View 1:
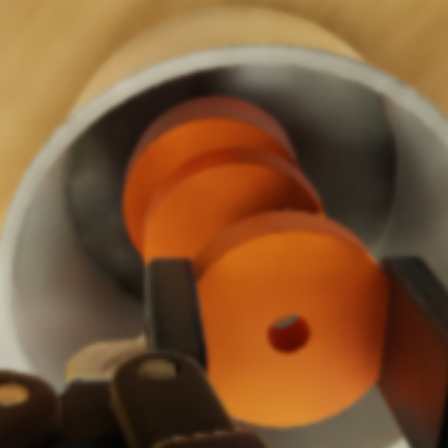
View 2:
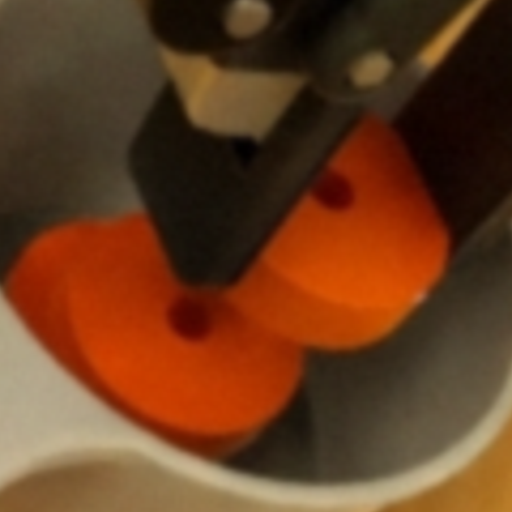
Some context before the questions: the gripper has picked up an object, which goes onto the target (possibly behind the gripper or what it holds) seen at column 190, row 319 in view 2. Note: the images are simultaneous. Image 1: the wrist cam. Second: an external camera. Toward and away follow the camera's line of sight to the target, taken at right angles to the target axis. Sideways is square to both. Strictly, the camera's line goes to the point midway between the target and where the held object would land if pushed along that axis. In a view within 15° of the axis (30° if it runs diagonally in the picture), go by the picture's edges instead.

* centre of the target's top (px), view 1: (236, 252)
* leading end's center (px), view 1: (279, 309)
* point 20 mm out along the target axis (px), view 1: (243, 299)
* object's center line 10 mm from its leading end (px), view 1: (288, 334)
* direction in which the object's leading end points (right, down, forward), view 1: [-0.03, -0.43, 0.90]
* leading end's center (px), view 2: (294, 234)
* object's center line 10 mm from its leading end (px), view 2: (330, 187)
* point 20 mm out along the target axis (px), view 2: (247, 241)
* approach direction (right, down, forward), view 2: [-0.45, 0.38, 0.81]
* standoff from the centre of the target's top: 22 mm
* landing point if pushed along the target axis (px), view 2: (229, 319)
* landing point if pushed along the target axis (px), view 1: (268, 256)
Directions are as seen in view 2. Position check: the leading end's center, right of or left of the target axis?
right
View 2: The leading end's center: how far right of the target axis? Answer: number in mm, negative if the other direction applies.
4
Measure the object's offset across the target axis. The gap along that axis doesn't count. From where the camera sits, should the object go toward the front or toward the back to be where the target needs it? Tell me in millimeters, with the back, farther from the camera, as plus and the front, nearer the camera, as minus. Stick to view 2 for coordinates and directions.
-4 mm
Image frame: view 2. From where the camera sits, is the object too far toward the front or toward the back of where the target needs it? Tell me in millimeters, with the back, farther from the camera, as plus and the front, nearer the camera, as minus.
+4 mm
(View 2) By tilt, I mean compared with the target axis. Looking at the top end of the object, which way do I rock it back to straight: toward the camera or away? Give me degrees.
Toward the camera, 4°
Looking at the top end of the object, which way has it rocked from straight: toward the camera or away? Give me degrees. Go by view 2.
Away from the camera, 4°
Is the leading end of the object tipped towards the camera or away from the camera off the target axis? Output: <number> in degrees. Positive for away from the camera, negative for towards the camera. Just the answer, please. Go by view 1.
2
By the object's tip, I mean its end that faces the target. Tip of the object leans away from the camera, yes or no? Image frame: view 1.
Yes
